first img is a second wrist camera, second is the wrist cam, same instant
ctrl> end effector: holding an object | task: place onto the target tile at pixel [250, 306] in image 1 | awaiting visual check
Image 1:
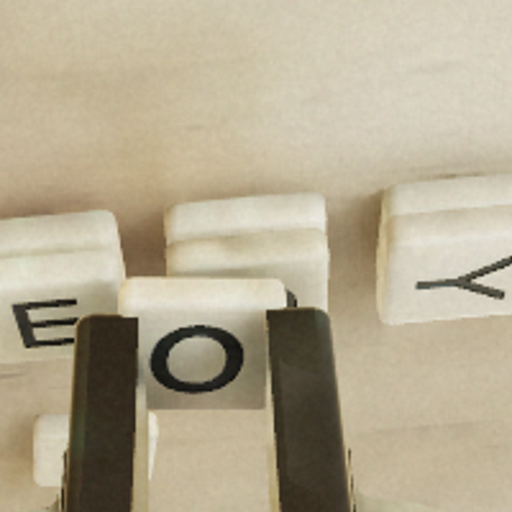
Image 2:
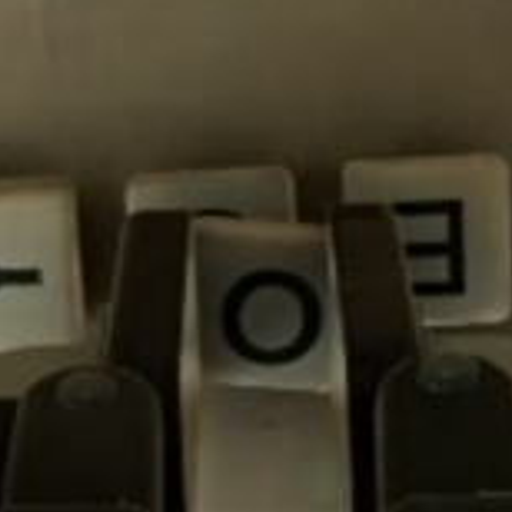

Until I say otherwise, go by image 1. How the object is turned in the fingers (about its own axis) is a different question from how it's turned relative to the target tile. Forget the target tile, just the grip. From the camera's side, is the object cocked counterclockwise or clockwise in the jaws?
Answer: clockwise
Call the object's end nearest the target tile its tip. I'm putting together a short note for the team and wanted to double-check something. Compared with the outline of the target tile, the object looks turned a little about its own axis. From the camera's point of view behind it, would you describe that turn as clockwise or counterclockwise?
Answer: Clockwise
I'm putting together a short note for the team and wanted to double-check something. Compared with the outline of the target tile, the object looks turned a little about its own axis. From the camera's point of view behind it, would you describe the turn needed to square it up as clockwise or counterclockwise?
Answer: Counterclockwise
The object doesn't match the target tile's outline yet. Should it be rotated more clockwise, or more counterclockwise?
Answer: It should be rotated more counterclockwise.
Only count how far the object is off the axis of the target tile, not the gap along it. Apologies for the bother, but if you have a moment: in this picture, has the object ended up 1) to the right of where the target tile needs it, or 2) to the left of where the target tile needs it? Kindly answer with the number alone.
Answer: 2
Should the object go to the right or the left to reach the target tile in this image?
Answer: The right
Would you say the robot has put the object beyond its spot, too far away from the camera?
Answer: No
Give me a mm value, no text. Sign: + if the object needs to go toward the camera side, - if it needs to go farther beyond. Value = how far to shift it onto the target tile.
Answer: -3.6
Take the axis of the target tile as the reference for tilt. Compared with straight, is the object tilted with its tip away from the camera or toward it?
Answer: It's tilted with its tip away from the camera.
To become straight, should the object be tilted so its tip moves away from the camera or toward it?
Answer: It should be tilted so its tip moves toward the camera.
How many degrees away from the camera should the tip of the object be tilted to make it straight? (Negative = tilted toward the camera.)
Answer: -14°
